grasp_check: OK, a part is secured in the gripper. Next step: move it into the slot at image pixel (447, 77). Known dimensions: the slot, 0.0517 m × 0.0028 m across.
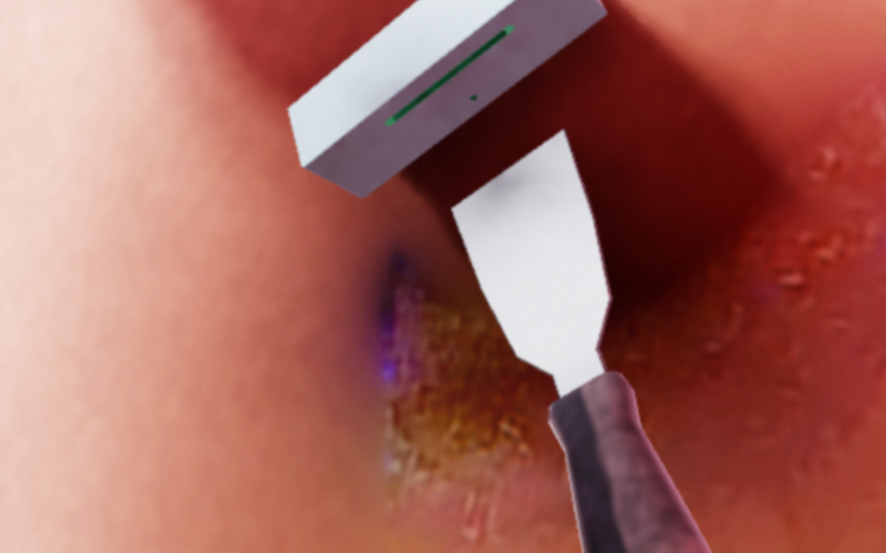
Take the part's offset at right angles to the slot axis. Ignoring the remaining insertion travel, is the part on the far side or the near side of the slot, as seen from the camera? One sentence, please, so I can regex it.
It is on the far side.
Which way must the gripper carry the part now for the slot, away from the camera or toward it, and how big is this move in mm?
Toward the camera, 20.9 mm.
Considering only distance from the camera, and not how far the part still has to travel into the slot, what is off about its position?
It is too far from the camera
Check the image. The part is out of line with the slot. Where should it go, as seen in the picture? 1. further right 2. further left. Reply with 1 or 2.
2
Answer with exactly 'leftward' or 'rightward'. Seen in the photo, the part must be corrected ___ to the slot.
leftward
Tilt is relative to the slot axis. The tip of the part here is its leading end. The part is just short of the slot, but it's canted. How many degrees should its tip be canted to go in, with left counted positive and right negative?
+3°
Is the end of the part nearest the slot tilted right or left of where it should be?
right
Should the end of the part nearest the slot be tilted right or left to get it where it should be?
left
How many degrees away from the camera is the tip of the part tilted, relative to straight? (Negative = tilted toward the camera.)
9°
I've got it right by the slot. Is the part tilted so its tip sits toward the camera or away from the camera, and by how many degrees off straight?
Tip away from the camera, 9°
